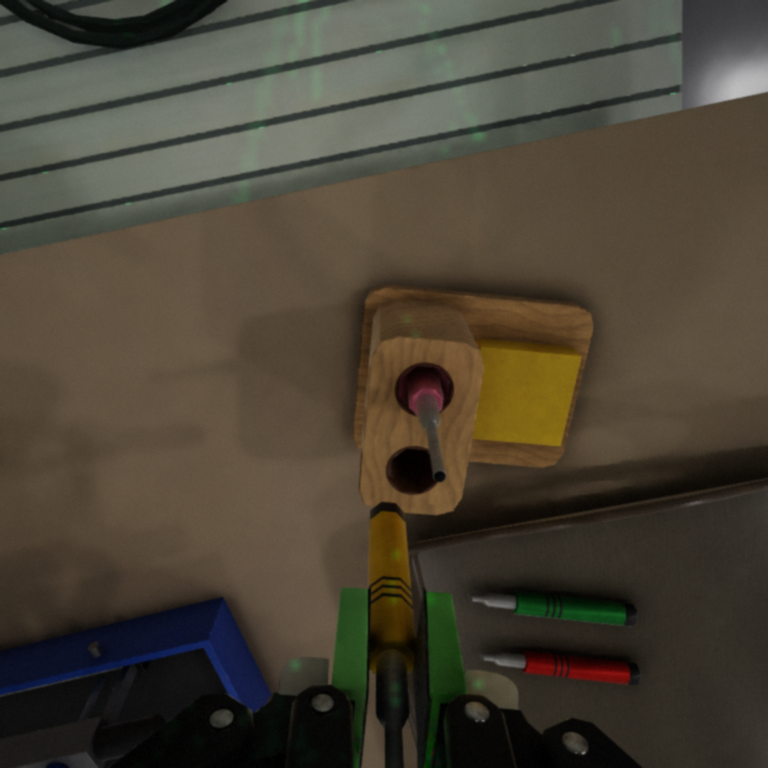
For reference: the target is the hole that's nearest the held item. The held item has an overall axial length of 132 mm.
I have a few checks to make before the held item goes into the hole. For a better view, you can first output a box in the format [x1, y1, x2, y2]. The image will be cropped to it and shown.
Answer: [270, 430, 490, 650]
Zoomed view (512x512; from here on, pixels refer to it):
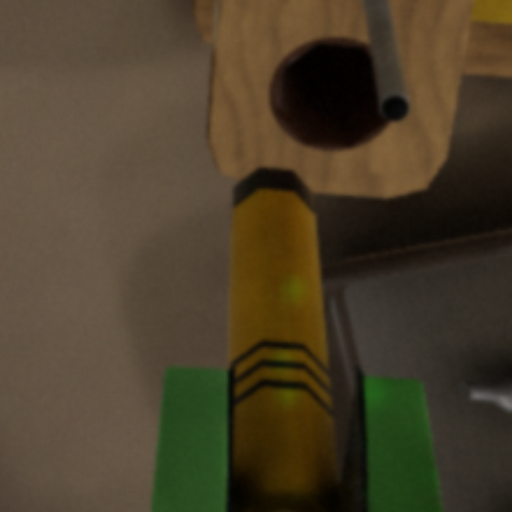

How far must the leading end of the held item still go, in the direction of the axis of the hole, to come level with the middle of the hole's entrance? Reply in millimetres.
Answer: 33.4 mm

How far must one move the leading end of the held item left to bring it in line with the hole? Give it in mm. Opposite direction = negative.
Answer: -11.9

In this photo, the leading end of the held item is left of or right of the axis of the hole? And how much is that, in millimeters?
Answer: left, 11.9 mm

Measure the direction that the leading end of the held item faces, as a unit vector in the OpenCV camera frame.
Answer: [-0.01, -0.29, 0.96]

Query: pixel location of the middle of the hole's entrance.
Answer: (334, 95)

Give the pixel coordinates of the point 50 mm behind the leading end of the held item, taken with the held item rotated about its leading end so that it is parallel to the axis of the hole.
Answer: (275, 422)

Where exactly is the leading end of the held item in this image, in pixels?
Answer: (271, 200)

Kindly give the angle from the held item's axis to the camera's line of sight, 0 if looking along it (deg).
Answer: 30 degrees

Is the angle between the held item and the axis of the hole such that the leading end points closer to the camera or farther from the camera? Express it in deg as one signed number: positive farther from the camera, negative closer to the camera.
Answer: 5

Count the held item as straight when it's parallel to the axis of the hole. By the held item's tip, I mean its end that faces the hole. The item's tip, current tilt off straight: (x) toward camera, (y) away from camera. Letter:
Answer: y

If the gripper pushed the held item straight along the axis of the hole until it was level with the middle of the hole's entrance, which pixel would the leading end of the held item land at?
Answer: (270, 97)

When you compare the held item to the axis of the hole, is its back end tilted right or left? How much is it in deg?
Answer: right, 1 degree
